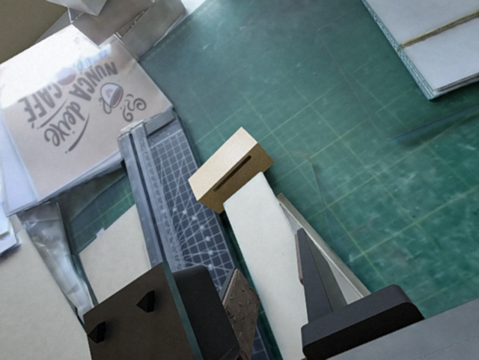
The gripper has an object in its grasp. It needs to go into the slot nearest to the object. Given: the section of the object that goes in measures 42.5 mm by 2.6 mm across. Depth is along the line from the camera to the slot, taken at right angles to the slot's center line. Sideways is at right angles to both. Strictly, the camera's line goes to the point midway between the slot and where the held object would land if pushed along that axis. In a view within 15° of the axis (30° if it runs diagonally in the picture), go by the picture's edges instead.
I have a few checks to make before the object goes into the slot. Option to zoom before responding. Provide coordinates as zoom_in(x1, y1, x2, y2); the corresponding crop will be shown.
zoom_in(170, 100, 430, 360)
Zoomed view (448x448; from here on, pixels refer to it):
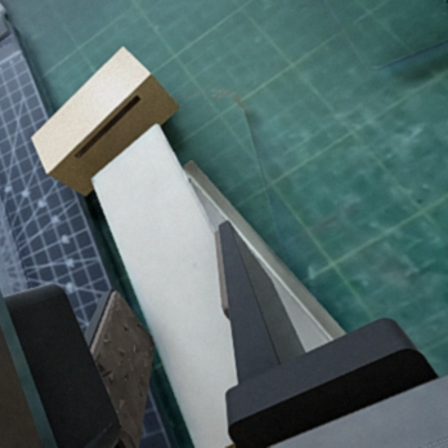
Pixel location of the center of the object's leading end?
(122, 152)
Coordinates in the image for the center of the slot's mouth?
(107, 127)
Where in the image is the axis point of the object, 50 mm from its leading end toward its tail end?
(169, 254)
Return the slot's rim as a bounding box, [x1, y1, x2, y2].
[73, 94, 141, 159]
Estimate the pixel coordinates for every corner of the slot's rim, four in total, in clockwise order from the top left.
(73, 155), (136, 94), (141, 99), (78, 159)
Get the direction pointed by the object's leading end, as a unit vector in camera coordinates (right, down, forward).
[-0.35, -0.75, 0.56]
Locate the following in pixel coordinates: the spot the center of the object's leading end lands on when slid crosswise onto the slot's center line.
(126, 155)
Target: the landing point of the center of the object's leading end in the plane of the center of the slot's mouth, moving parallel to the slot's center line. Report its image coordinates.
(103, 124)
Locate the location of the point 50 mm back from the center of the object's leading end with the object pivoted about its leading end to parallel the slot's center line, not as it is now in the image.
(179, 234)
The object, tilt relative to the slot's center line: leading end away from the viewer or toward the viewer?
Toward
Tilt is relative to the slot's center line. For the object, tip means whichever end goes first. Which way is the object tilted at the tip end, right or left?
Right
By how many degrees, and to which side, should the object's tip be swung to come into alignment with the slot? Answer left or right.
9 degrees, left
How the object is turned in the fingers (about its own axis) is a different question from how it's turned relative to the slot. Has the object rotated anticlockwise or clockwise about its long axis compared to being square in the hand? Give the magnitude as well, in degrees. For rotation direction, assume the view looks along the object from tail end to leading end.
Anticlockwise, 11 degrees
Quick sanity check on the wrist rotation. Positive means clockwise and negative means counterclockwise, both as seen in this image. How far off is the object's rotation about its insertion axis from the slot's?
-12°
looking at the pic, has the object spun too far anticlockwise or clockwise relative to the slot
anticlockwise
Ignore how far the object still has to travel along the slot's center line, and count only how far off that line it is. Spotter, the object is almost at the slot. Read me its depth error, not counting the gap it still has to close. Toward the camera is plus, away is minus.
+3 mm
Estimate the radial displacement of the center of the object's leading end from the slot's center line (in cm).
0.3 cm
